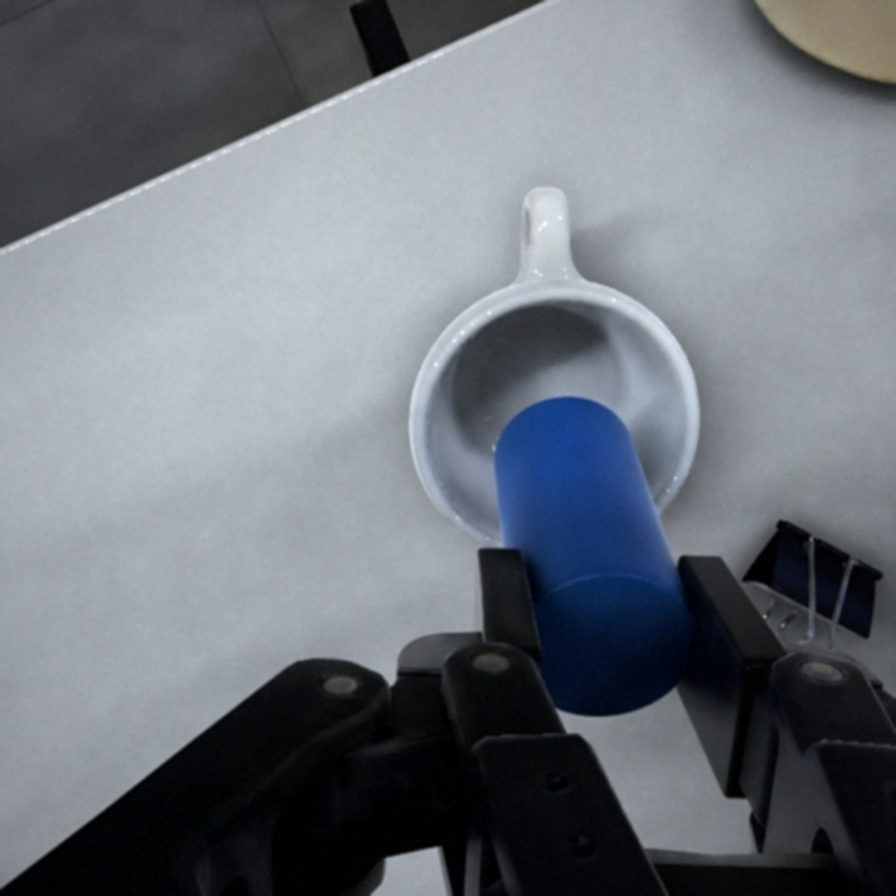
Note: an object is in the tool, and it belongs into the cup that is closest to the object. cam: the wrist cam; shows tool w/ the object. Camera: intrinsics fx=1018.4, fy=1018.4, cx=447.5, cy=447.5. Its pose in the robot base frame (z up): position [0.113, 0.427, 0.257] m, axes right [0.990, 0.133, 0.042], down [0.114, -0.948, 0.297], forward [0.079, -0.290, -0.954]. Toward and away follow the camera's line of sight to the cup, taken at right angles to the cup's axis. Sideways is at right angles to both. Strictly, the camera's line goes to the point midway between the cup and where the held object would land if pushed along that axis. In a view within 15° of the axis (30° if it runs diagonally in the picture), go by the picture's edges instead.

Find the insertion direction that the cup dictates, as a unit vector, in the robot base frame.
[0.00, 0.00, -1.00]

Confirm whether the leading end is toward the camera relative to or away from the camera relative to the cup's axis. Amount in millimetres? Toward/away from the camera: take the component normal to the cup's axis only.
4 mm away

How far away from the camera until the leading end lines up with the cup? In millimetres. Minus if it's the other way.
-4

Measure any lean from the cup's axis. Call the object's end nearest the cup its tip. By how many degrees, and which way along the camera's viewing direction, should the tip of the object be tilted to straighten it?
10° away from the camera

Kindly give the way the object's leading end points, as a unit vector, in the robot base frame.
[0.01, 0.21, -0.98]

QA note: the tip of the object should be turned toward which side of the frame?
Left

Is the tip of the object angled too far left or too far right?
Too far right

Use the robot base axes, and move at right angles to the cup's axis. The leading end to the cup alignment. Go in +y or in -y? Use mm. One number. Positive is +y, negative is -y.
4
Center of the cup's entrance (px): (558, 432)
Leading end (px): (563, 458)
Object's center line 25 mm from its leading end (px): (577, 523)
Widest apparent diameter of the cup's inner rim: 265 px
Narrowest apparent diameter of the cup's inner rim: 246 px
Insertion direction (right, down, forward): [-0.04, -0.30, 0.95]
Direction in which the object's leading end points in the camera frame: [-0.01, -0.49, 0.87]
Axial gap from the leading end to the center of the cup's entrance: 6 mm
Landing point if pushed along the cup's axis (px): (559, 449)
